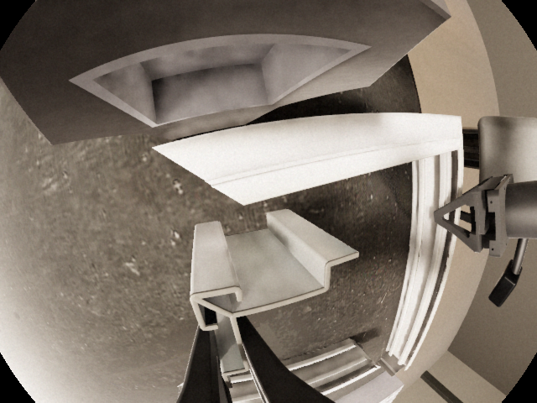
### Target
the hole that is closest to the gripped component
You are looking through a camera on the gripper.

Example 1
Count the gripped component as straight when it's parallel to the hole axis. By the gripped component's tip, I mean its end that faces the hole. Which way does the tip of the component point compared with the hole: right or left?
Right

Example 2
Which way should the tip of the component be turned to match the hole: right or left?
Left

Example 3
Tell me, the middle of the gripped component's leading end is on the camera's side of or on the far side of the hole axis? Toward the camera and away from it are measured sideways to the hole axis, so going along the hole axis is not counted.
Far side

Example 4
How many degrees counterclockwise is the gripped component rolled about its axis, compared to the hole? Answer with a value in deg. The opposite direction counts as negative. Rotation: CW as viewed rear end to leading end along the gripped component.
0

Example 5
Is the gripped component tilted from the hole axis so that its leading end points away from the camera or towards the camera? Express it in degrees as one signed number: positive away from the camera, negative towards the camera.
1

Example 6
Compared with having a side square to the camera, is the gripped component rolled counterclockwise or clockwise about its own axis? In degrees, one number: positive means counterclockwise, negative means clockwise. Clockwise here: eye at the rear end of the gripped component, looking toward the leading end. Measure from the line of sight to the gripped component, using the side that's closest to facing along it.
-12
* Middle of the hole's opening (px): (219, 92)
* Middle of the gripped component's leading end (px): (256, 236)
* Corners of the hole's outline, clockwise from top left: (91, 79), (351, 50), (268, 103), (157, 124)
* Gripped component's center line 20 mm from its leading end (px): (261, 280)
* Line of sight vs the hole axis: 74°
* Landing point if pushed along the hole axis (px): (228, 95)
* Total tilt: 5°
